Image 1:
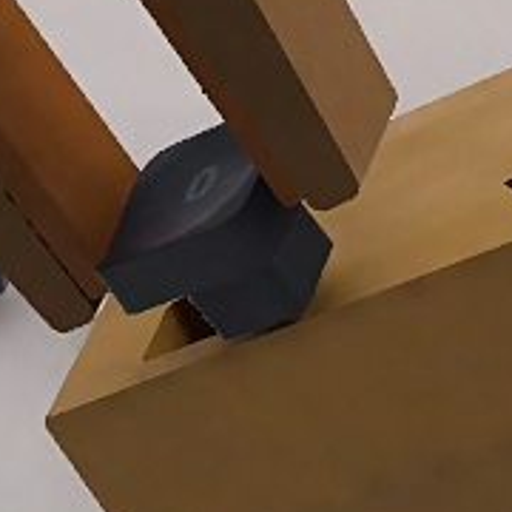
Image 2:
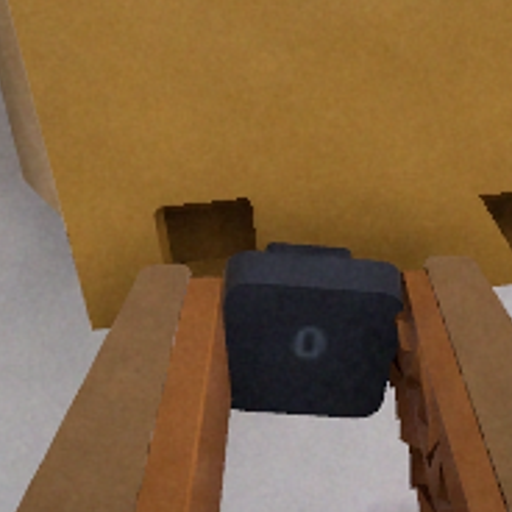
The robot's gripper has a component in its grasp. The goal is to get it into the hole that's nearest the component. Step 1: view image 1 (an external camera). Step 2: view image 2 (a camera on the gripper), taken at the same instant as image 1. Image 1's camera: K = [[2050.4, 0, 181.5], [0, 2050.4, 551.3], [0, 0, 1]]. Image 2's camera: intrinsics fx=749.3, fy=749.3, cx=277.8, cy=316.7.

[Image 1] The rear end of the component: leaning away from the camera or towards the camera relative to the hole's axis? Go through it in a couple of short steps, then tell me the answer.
Leading end at [278, 291]
10 mm back along its center line: [203, 198]
If it were straight, that would be at [214, 186]
The difference has a component of 2.8 px towards the camera
At about 4.17 px/mm, that's 2.8 / 4.17 = 0.7 mm
Its rear end leans asin(0.7 / 10) = 4° that way, so its leading end points away from the camera
Answer: towards
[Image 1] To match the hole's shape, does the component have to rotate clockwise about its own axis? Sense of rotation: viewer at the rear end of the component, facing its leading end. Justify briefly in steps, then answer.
Across its leading end, its midline runs from [236, 306] to [321, 275]
Matched to the hole, that would run from [234, 312] to [323, 269]
So it's rolled about 10° clockwise
Answer: no
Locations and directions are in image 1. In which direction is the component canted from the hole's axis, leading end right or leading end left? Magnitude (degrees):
right, 7°
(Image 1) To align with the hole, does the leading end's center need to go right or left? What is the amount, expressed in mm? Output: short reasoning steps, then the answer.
Leading end at [278, 291], hole at [202, 314]
Gap along the axis ≈ 1.3 mm
Pushed straight in, it lands at [286, 304]
Its miss has a component of 76.7 px right
Scale that way ≈ 12.42 px/mm
Offset = 76.7 / 12.42 = 6.2 mm
Answer: left, 6.2 mm
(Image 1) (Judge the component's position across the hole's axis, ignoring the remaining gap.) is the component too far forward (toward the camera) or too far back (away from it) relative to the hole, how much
too far forward, 8.0 mm
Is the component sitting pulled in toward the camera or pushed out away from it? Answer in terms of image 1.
Pulled in toward the camera, 8.0 mm.
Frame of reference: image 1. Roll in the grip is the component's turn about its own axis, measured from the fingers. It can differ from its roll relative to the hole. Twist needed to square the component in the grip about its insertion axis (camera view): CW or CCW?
CCW
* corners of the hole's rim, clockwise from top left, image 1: [168, 303], [263, 265], [237, 326], [139, 364]
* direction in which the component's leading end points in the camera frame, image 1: [0.59, 0.64, 0.49]
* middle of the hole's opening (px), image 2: [208, 247]
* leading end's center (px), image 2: [304, 280]
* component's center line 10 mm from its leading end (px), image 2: [307, 344]
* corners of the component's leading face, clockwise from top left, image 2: [265, 241], [353, 248], [340, 317], [258, 311]
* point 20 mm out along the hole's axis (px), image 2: [204, 359]
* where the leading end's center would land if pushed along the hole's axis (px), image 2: [303, 274]
